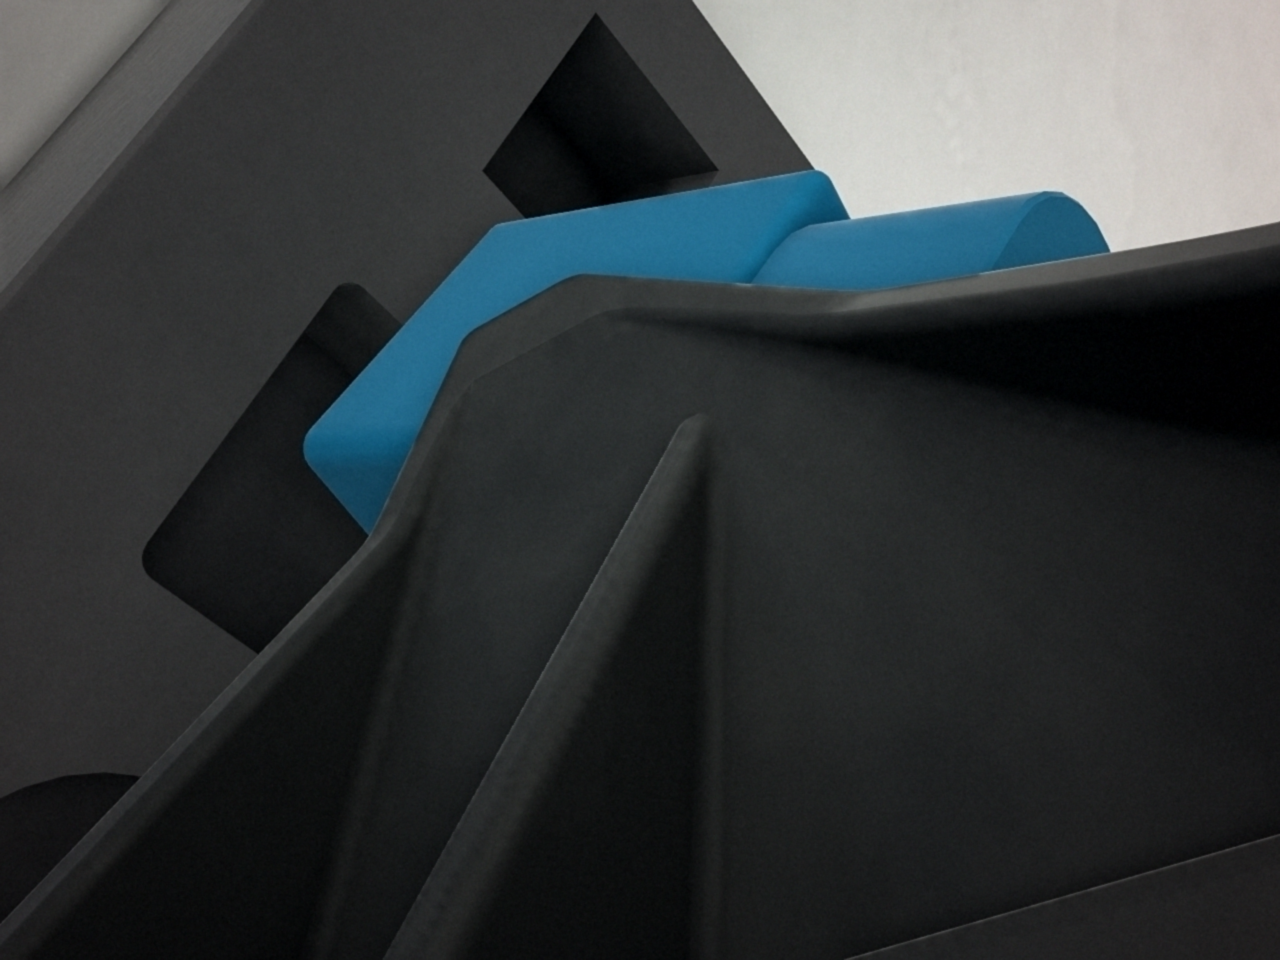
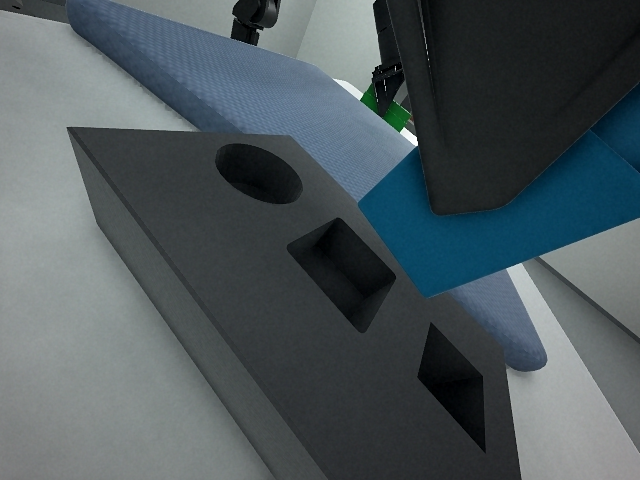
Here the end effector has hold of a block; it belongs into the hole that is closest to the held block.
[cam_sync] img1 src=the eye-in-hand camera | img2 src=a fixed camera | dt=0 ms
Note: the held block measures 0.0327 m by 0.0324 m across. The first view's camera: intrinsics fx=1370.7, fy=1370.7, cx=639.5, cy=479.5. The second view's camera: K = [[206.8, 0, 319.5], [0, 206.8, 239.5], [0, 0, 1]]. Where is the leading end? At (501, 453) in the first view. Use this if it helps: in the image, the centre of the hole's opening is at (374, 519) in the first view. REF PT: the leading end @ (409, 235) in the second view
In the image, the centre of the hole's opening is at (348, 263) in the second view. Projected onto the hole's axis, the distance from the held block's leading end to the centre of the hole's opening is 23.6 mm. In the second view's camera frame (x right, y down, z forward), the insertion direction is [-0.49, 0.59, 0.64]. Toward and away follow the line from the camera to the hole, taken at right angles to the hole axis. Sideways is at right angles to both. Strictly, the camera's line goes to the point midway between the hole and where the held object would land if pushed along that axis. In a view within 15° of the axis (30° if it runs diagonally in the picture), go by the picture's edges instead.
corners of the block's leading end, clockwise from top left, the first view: (502, 214), (664, 458), (500, 692), (291, 447)
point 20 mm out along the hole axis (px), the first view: (477, 533)
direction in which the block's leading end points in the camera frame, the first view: [-0.72, 0.00, 0.70]
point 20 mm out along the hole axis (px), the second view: (383, 232)
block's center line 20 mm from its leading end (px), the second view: (472, 194)
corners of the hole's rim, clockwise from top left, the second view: (283, 246), (339, 216), (397, 276), (362, 337)
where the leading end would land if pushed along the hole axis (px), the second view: (364, 270)
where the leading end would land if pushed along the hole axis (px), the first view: (377, 447)
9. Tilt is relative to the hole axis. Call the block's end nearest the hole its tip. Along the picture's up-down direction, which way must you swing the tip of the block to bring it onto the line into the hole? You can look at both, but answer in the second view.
Downward
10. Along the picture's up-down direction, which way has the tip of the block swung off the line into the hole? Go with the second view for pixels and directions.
Upward
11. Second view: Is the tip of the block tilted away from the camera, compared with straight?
Yes
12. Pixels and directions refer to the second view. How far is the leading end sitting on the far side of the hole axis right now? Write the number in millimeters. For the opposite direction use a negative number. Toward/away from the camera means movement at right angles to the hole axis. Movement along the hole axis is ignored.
5
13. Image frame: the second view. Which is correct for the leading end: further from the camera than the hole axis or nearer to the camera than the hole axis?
further
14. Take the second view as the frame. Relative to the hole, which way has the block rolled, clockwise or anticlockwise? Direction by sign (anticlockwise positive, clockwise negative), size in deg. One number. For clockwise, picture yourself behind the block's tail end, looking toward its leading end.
-9
